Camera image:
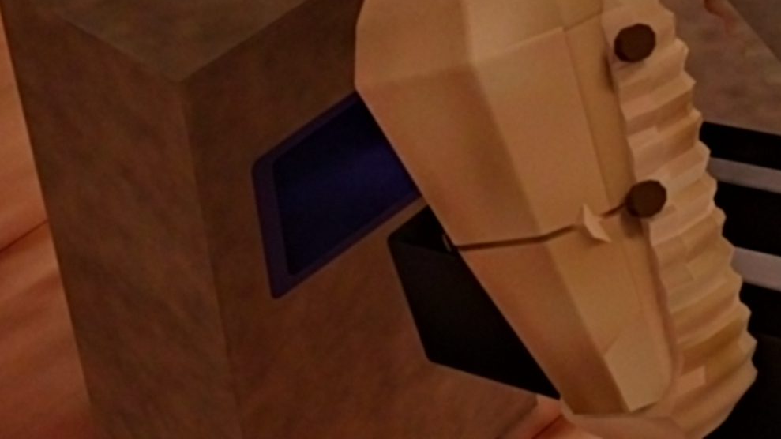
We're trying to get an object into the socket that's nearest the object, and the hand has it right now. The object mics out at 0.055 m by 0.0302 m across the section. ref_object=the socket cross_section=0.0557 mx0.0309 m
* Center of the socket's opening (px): [378, 152]
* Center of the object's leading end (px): [497, 226]
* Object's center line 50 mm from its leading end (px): [688, 272]
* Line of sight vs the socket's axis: 53 deg
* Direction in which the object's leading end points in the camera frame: [-0.67, -0.16, 0.72]
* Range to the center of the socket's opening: 53.3 cm
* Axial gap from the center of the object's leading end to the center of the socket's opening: 33.4 mm
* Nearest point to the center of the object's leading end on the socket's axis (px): [498, 217]
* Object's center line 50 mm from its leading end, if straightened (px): [693, 334]
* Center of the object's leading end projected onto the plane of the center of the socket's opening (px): [378, 160]
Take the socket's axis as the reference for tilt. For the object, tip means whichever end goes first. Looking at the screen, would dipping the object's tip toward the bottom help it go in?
No
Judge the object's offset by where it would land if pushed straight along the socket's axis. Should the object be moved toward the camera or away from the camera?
toward the camera
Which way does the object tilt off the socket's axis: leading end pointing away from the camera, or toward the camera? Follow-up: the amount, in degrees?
Away, 11 deg
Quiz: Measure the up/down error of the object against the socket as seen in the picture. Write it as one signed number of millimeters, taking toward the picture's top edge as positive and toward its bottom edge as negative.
-1.6 mm
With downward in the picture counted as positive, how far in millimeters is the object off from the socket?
+1.6 mm
